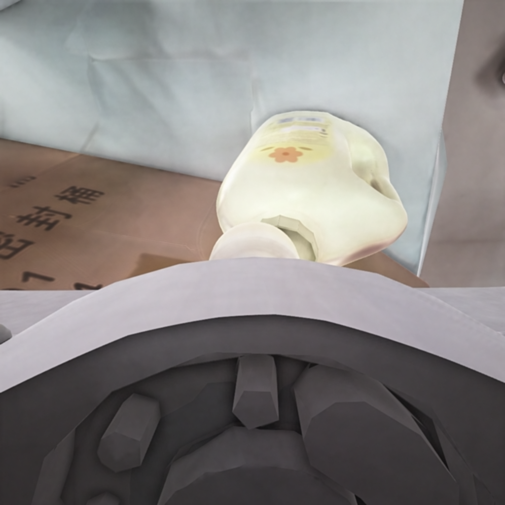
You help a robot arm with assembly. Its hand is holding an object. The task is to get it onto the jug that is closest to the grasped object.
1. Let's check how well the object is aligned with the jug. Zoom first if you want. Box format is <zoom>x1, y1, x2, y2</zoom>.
<zoom>170, 170, 350, 350</zoom>
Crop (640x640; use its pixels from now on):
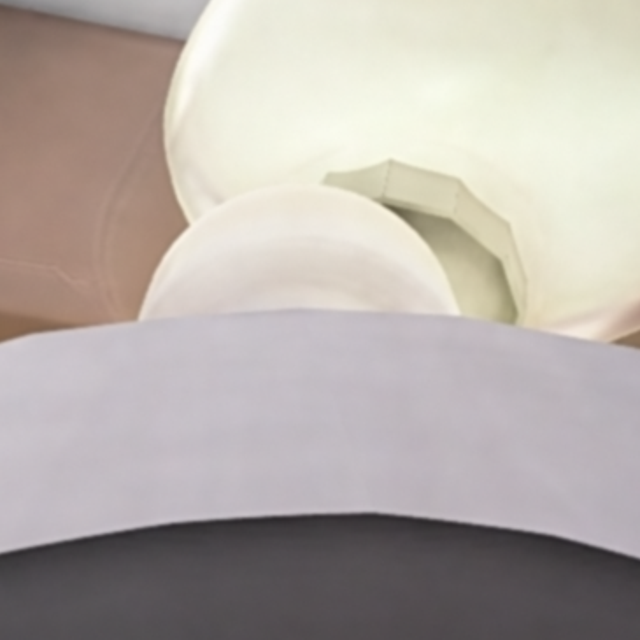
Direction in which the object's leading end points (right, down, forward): [0.01, -0.27, 0.96]
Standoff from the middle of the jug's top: 14.5 mm
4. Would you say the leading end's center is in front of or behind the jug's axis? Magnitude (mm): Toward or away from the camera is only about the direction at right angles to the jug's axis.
0.4 mm in front
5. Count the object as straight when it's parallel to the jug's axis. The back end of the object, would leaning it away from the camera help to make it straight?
Yes
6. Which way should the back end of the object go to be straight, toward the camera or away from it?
Away from the camera, by 21°.
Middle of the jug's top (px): [390, 311]
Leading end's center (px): [299, 336]
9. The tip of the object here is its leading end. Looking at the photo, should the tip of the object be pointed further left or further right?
It should be pointed further right.
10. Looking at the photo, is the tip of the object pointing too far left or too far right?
It's pointing too far left.
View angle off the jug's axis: 36°
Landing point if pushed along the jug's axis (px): [312, 291]
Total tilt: 22°
